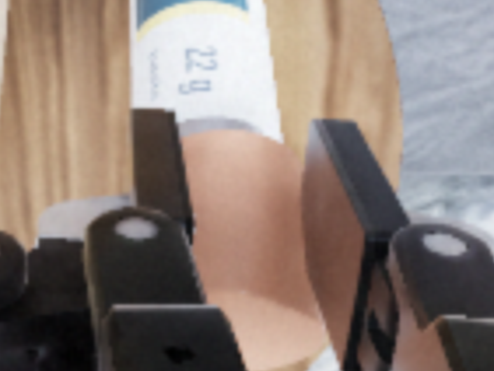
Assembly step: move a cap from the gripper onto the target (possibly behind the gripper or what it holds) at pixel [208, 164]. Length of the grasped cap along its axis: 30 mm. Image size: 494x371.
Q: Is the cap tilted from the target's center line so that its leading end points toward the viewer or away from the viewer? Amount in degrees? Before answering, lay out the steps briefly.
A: Leading end at [221, 180]
20 mm back along its center line: [228, 283]
If it were straight, that would be at [230, 282]
The difference has a component of 0.3 px away from the viewer
At about 3.38 px/mm, that's 0.3 / 3.38 = 0.1 mm
Its tail end leans asin(0.1 / 20) = 0° that way
Answer: 0°

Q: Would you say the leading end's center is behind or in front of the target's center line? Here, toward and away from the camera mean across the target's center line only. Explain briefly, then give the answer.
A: Leading end at [221, 180], target at [208, 164]
Gap along the axis ≈ 8.4 mm
Pushed straight on, it lands at [218, 141]
Its miss has a component of 22.9 px toward the viewer
Scale that way ≈ 3.49 px/mm
Offset = 22.9 / 3.49 = 6.6 mm
Answer: In front
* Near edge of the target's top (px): [204, 116]
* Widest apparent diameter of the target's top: 150 px
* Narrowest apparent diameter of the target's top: 91 px
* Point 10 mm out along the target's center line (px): [211, 210]
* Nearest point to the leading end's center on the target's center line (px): [211, 203]
